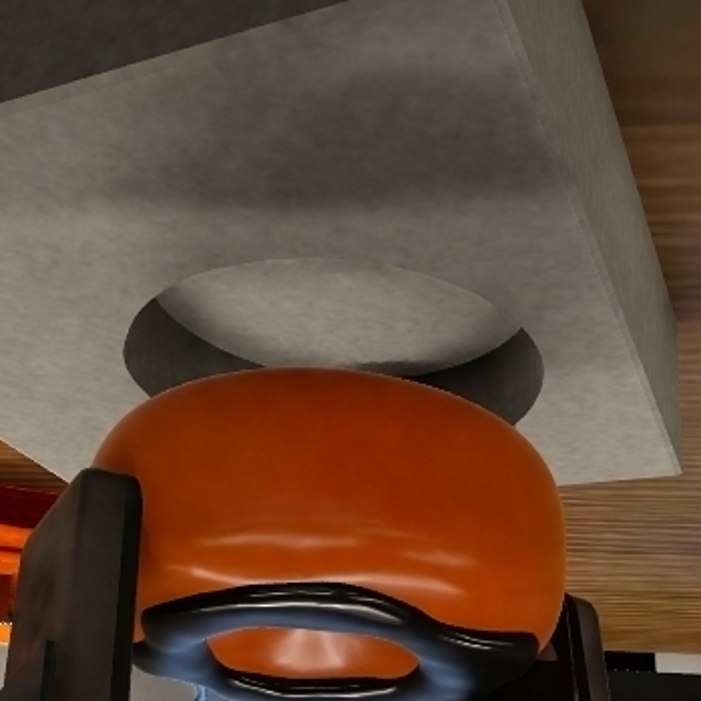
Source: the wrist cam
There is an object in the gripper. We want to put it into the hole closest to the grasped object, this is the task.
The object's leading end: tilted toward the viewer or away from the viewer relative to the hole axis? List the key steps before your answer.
If it were straight, the object would be seen about 67° from end-on
It's seen about 65° from end-on
Its rear end leans 67 - 65 = 2° toward the viewer, so its leading end points away from the viewer
So: Away

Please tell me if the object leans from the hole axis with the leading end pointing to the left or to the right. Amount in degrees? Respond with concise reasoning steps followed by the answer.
Leading end at [325, 466]
20 mm back along its center line: [315, 616]
If it were straight, that would be at [313, 617]
The difference has a component of 1.8 px to the right
At about 8.23 px/mm, that's 1.8 / 8.23 = 0.2 mm
Its rear end leans asin(0.2 / 20) = 1° that way, so its leading end points to the left
So: Left, 1 degree

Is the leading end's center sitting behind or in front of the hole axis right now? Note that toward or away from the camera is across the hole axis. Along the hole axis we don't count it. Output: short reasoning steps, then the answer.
Leading end at [325, 466], hole at [332, 378]
Gap along the axis ≈ 20.7 mm
Pushed straight in, it lands at [337, 325]
Its miss has a component of 53.6 px toward the viewer
Scale that way ≈ 3.43 px/mm
Offset = 53.6 / 3.43 = 15.6 mm
So: In front

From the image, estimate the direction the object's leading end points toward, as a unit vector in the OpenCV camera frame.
[0.08, -0.92, 0.38]
